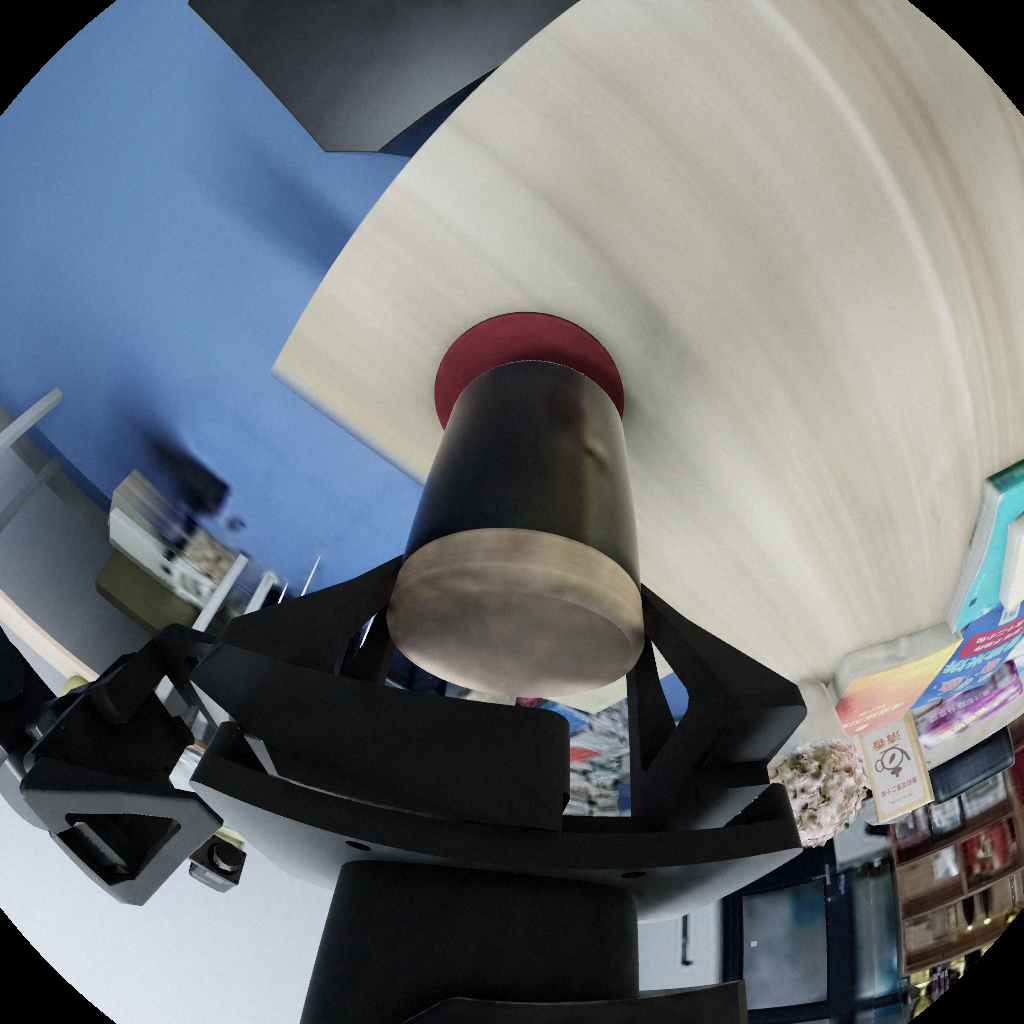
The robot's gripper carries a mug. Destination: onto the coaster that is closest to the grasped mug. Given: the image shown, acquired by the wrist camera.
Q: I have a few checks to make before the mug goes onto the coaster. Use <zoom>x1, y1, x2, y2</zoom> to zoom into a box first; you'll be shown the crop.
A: <zoom>290, 290, 810, 810</zoom>
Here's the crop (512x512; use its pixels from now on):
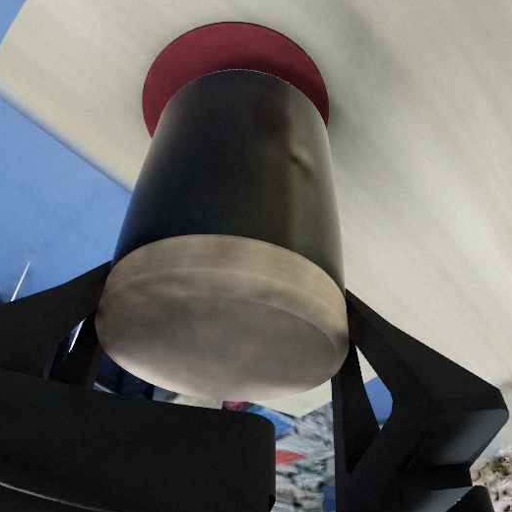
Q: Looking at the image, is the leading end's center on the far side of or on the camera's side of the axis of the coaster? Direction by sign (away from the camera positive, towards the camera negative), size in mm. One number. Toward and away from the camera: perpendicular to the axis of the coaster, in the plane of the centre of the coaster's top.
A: 5
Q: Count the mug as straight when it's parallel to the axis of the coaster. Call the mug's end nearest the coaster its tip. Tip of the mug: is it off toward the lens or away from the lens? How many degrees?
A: Toward the lens, 5°
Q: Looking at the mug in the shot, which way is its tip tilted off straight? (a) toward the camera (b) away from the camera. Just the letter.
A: a
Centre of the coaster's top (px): (235, 113)
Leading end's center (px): (242, 146)
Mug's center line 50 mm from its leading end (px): (233, 227)
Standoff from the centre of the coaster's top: 22 mm
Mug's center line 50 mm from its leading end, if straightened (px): (234, 218)
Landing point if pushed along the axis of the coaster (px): (244, 124)
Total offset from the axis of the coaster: 8 mm
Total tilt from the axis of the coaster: 5 deg
